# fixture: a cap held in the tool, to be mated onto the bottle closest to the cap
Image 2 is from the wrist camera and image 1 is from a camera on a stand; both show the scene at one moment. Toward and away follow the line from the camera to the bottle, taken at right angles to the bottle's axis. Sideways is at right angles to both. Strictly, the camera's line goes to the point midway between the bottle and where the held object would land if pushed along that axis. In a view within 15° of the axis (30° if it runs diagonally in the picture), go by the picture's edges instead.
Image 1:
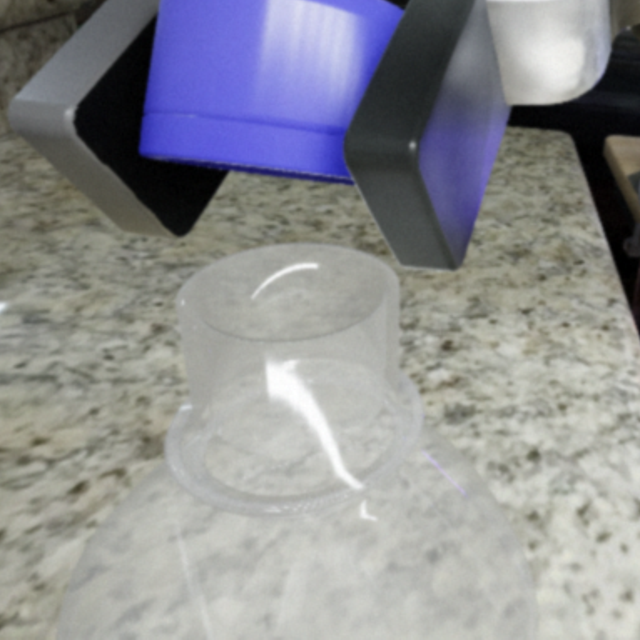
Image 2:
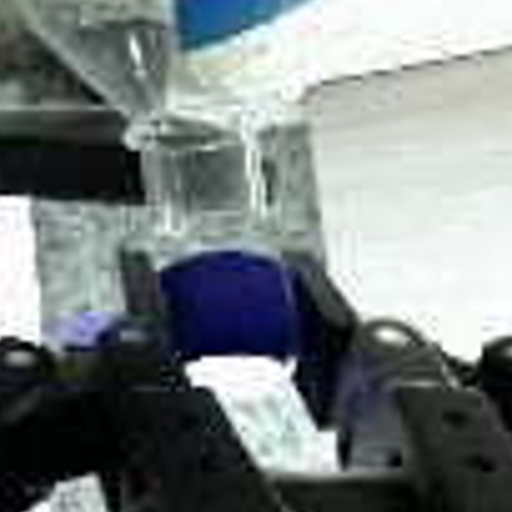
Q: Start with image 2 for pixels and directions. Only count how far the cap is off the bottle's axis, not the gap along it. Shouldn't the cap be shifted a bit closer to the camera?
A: No
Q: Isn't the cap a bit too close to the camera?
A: Yes
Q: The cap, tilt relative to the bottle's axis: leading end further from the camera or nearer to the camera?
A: further
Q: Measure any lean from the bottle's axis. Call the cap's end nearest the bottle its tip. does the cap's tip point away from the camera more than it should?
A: yes
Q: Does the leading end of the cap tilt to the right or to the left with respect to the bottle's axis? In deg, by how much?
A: 0°
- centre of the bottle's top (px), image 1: x=294, y=288
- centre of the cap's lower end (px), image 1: x=292, y=175
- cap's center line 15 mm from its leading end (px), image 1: x=305, y=47
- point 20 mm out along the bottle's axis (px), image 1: x=284, y=134
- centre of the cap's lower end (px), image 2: x=216, y=289
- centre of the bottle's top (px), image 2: x=208, y=222
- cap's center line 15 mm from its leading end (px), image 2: x=225, y=354
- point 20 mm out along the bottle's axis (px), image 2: x=220, y=316
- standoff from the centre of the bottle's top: 14 mm
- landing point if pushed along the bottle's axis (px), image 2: x=207, y=221
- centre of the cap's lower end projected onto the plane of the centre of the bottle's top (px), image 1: x=298, y=281
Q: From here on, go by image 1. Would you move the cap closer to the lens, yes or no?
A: Yes
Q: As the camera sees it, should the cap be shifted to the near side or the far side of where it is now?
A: the near side
